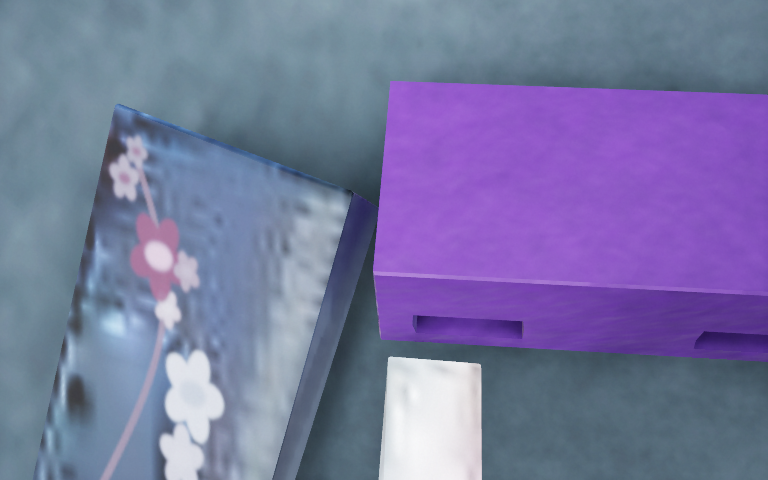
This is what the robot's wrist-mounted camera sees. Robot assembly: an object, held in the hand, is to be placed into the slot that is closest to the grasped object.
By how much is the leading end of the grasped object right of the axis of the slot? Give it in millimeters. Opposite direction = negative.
-6.9
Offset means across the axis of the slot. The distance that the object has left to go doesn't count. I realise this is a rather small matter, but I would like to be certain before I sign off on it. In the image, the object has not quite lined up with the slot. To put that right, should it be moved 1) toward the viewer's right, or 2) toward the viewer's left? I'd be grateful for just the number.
1
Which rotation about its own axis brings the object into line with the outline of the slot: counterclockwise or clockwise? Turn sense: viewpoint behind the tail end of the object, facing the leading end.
counterclockwise
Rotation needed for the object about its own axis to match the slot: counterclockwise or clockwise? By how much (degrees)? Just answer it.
counterclockwise, 7°
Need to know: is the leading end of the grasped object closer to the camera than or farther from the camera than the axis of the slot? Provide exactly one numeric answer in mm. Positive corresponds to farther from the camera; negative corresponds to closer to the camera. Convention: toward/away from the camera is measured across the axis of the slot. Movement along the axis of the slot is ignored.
5.6
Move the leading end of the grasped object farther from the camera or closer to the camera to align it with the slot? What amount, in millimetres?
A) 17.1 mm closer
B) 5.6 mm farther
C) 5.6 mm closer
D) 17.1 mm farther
C
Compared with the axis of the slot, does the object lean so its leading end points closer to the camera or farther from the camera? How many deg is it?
farther, 1°
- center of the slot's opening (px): (468, 327)
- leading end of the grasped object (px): (434, 365)
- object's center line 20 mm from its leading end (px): (430, 459)
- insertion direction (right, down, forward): [0.08, -0.88, 0.48]
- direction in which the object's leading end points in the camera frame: [0.07, -0.87, 0.48]
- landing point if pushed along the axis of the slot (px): (435, 335)
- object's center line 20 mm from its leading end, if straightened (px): (429, 459)
